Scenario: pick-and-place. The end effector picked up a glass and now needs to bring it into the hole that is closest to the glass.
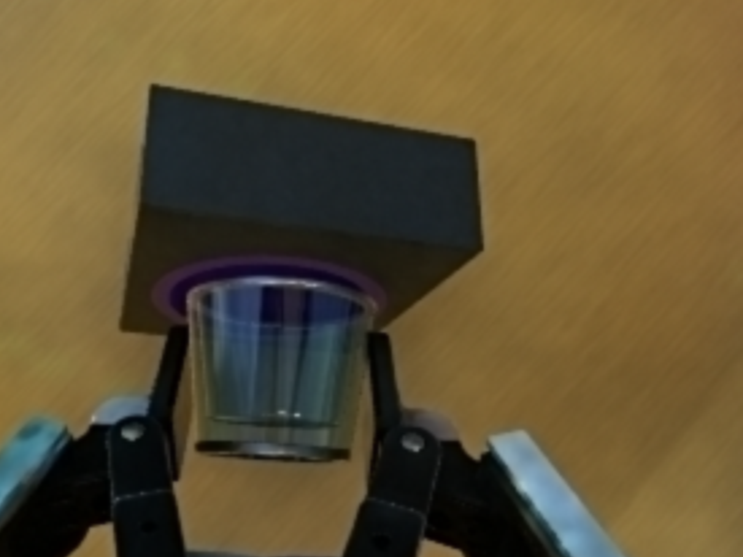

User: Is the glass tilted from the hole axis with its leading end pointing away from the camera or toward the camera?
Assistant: toward
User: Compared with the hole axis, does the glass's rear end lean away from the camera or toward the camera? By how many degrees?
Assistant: away, 7 degrees
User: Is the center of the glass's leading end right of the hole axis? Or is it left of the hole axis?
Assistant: right
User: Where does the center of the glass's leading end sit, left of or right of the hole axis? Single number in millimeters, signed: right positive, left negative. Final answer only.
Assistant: 3.3
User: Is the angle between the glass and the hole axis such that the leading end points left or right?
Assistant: right
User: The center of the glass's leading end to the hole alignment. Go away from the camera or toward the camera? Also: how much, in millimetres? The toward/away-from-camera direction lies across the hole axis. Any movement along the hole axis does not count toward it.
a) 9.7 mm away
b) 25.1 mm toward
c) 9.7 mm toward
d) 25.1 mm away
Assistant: a
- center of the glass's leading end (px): (281, 302)
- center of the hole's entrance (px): (268, 304)
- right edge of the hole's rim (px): (368, 306)
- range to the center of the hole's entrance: 19.8 cm
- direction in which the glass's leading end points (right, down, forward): [0.06, -0.98, 0.20]
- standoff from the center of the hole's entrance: 3.0 mm
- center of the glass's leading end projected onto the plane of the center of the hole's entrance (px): (281, 291)
